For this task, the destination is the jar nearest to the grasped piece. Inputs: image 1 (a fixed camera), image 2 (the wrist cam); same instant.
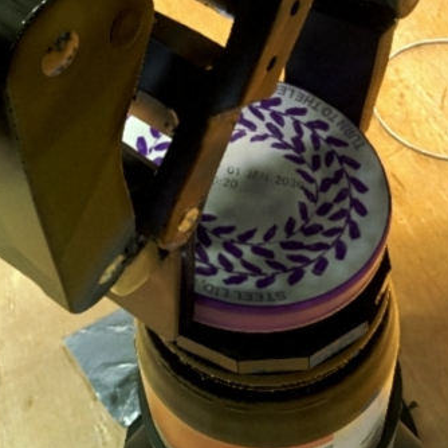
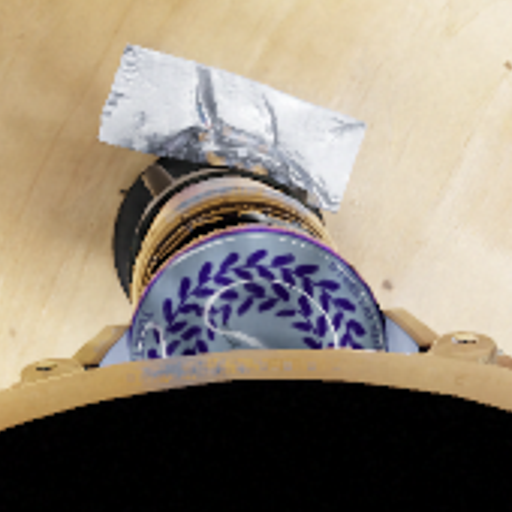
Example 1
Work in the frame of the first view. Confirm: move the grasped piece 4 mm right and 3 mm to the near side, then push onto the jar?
Not yet. Tilt the grasped piece's rear end 10.0 deg left, pivoting on its leading end. Then make that move, and push it straight on.
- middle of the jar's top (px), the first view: [263, 246]
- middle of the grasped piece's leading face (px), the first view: [243, 199]
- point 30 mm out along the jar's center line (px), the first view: [261, 167]
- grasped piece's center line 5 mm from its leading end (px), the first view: [247, 186]
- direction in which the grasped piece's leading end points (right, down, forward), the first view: [-0.11, 0.63, 0.77]
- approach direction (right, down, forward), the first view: [0.06, 0.66, 0.75]
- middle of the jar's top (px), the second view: [249, 322]
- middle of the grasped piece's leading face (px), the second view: [257, 356]
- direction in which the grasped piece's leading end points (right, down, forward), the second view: [-0.07, -0.16, 0.98]
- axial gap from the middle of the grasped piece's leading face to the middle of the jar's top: 15 mm
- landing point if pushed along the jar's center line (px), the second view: [251, 338]
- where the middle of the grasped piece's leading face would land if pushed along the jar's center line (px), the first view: [246, 238]
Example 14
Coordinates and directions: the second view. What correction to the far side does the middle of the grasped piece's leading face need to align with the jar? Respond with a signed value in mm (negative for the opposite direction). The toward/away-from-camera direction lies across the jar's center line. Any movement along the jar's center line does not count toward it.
-5
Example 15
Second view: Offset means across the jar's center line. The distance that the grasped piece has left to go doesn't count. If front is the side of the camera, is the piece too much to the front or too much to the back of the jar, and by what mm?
Too much to the back, 5 mm.
